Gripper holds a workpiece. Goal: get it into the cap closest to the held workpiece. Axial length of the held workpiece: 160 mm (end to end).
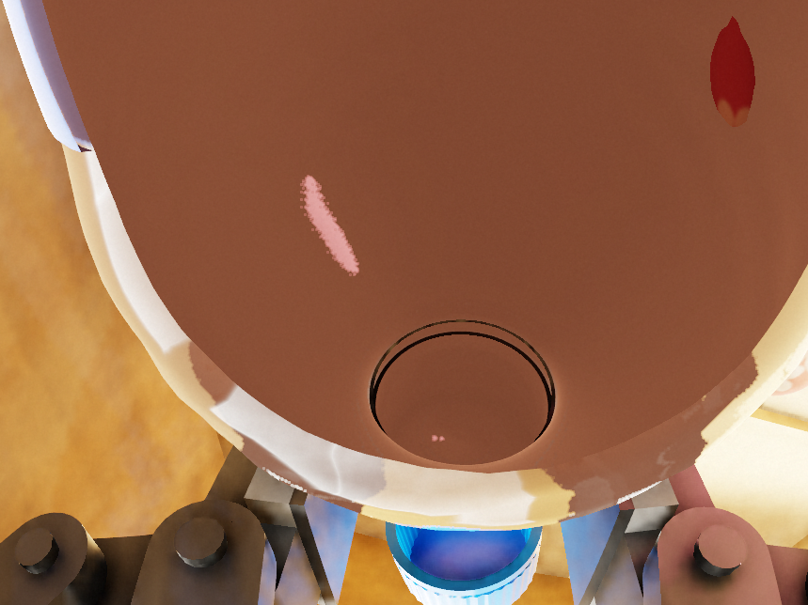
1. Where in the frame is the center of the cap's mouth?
[463, 519]
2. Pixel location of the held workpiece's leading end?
[458, 456]
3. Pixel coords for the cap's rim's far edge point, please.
[456, 465]
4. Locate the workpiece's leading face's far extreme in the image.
[451, 394]
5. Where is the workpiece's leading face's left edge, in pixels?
[384, 463]
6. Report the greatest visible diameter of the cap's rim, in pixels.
138
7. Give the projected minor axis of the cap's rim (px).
114
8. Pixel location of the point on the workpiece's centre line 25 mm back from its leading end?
[464, 368]
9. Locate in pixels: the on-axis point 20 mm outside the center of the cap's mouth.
[454, 456]
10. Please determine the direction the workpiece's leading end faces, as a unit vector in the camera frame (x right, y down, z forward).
[0.04, 0.67, 0.74]
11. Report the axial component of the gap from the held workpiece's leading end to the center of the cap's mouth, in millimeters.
15.3
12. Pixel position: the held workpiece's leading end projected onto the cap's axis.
[456, 473]
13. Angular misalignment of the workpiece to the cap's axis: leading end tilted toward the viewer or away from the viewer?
Away
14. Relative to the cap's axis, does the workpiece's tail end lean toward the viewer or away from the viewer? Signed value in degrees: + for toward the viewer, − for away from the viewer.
12
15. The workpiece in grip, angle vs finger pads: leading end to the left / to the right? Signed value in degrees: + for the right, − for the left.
-1
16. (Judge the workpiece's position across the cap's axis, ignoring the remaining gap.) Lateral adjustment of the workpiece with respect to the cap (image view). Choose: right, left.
Left
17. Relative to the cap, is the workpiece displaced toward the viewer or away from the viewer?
Away from the viewer
